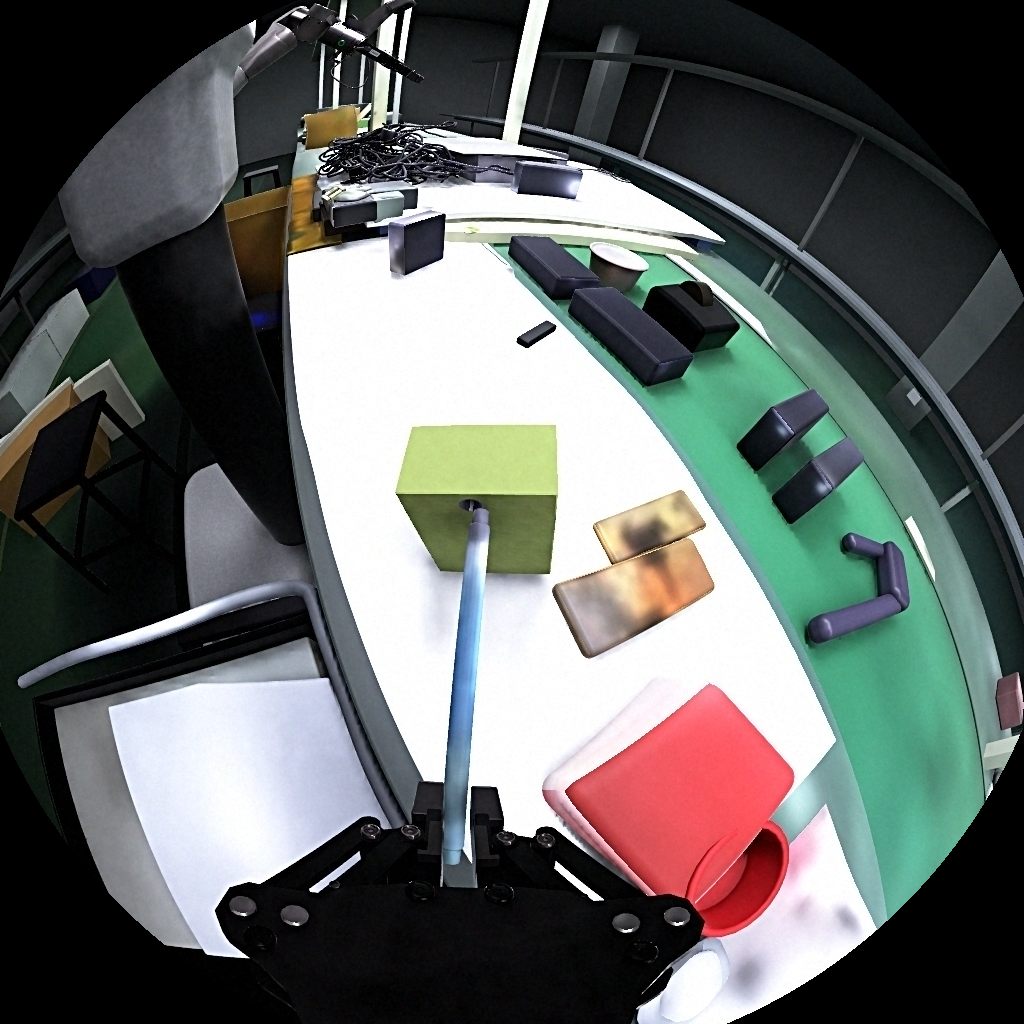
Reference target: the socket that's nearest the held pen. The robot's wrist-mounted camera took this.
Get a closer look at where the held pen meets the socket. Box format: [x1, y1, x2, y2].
[440, 480, 540, 580]
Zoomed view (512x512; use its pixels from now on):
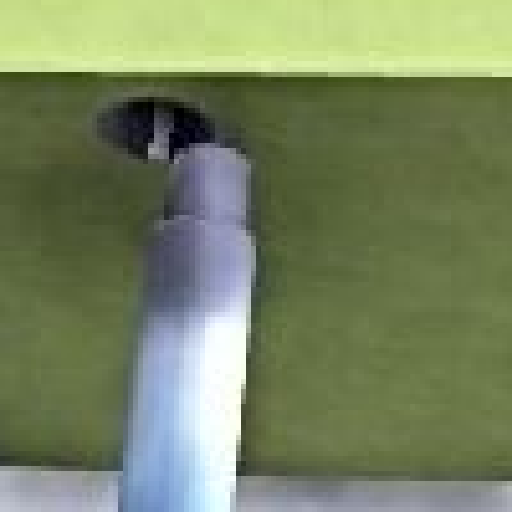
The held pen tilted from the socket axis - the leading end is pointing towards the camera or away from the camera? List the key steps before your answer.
Leading end at [211, 161]
20 mm back along its center line: [184, 410]
If it were straight, that would be at [187, 404]
The difference has a component of 7.0 px away from the camera
At about 5.37 px/mm, that's 7.0 / 5.37 = 1.3 mm
Its tail end leans asin(1.3 / 20) = 4° that way, so its leading end points towards the camera
Answer: Towards
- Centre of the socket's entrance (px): [160, 131]
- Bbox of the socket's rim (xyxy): [104, 101, 215, 160]
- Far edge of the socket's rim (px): [157, 159]
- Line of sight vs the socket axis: 59°
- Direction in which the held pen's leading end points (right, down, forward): [0.07, -0.89, 0.45]
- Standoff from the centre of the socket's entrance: 3.2 mm
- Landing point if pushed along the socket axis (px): [215, 125]
